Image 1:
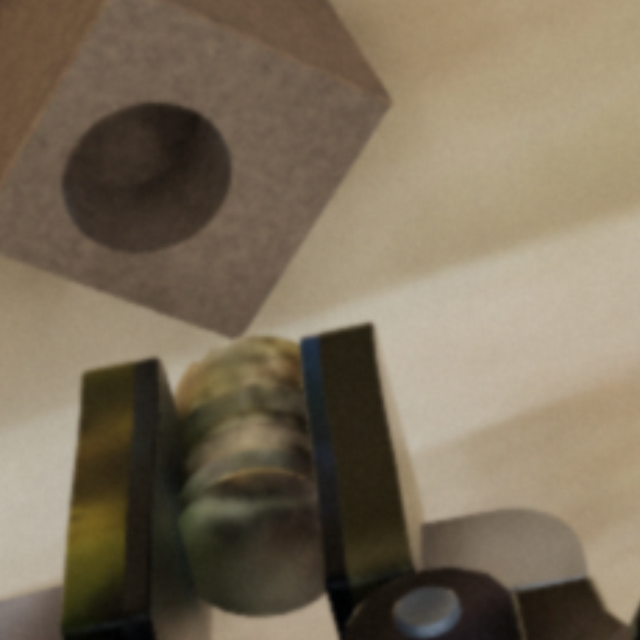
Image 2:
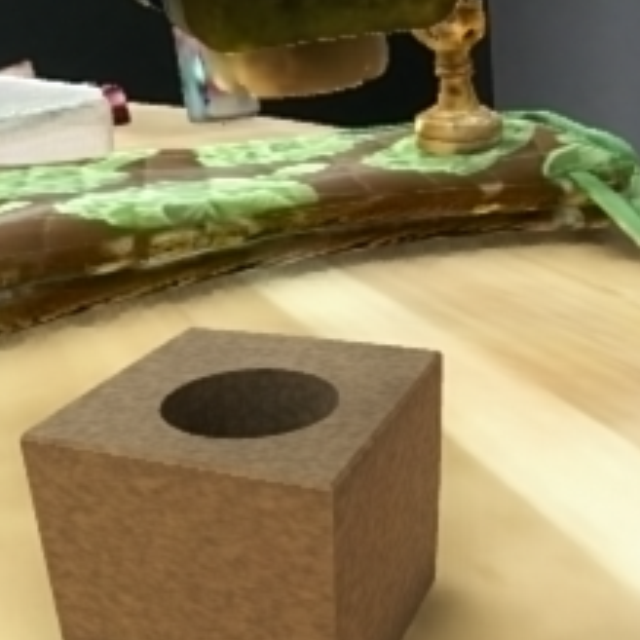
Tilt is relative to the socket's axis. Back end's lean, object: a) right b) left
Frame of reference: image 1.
b
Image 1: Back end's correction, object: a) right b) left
a
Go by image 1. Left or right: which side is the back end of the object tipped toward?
Left
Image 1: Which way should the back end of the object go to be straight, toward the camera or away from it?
Away from the camera, by 8°.
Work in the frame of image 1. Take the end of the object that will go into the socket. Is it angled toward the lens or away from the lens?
Away from the lens
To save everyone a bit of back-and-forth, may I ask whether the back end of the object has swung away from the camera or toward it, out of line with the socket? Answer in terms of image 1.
Toward
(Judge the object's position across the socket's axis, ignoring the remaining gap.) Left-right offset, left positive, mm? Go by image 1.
-1.2 mm
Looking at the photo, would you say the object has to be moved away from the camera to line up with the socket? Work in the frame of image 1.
No
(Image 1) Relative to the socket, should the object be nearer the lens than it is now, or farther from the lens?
Nearer
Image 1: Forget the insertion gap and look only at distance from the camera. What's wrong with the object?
Too far from the camera.
